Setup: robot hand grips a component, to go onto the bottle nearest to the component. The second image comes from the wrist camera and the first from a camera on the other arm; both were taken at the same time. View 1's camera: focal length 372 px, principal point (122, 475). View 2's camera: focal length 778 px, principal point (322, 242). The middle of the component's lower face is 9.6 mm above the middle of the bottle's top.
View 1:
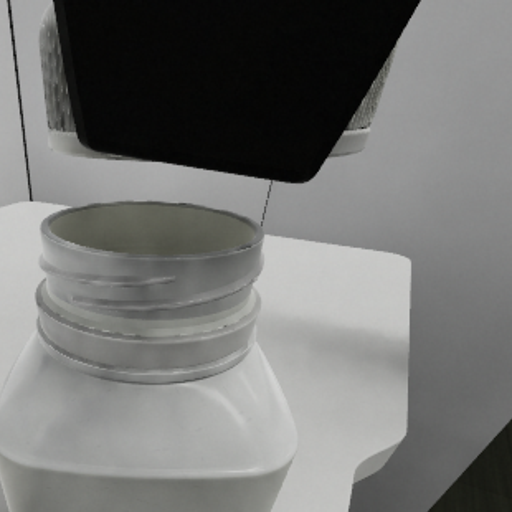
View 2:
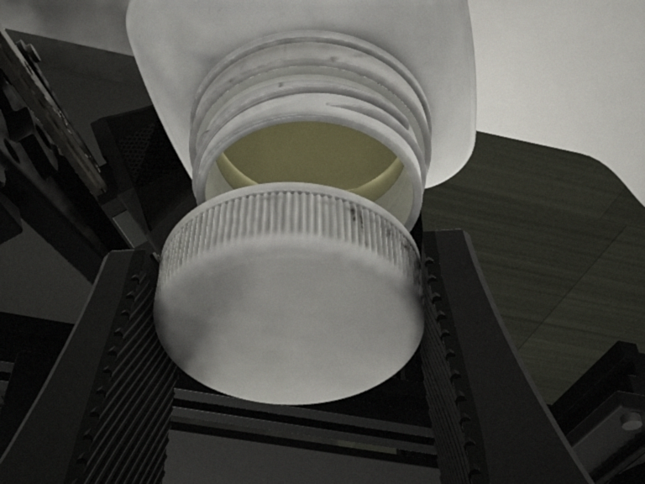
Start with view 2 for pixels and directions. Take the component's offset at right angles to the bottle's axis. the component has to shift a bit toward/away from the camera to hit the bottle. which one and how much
toward, 6.4 mm
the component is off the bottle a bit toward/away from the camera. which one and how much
away, 6.4 mm
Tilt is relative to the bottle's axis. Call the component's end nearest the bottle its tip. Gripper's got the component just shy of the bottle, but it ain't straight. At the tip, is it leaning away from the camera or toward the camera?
Away
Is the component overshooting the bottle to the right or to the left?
left
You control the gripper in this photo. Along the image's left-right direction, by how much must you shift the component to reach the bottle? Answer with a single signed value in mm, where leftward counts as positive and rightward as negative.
-2.4 mm
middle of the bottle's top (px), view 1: (151, 223)
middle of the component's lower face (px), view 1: (199, 146)
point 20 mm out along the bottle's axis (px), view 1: (163, 26)
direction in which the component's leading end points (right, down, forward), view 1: [0.01, 0.71, 0.71]
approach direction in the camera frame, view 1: [-0.01, 0.69, 0.72]
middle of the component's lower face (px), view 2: (291, 276)
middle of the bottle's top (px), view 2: (309, 203)
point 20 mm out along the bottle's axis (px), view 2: (306, 306)
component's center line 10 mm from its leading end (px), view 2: (290, 328)
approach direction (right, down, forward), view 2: [0.01, -0.75, 0.66]
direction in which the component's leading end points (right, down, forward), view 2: [-0.01, -0.73, 0.68]
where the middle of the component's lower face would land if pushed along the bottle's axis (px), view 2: (293, 230)
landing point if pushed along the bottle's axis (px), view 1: (189, 230)
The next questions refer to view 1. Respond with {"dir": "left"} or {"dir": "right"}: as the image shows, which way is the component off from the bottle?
{"dir": "right"}
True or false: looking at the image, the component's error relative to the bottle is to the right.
True
